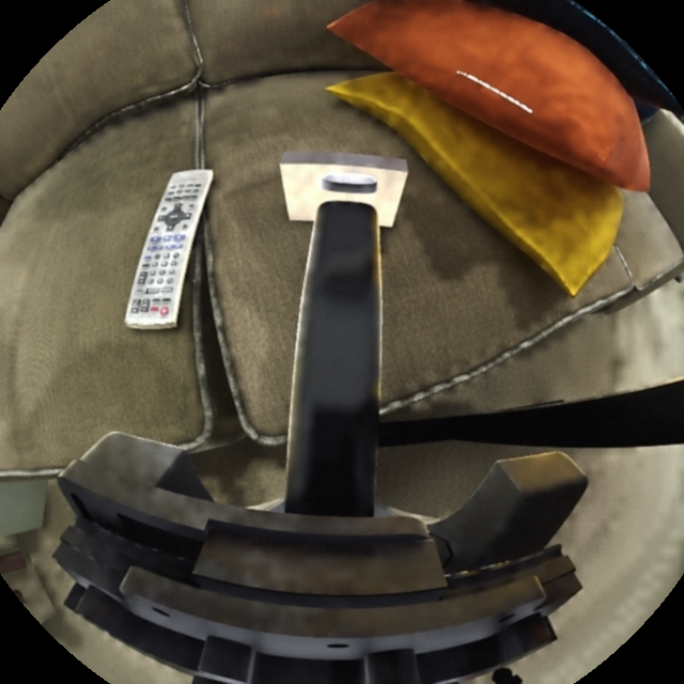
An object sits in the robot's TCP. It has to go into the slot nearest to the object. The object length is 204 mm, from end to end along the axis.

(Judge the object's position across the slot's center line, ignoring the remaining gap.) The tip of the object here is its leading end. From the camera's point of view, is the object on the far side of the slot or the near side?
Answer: The near side

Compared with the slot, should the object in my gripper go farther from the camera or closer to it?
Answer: It should go farther from the camera.

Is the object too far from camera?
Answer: No
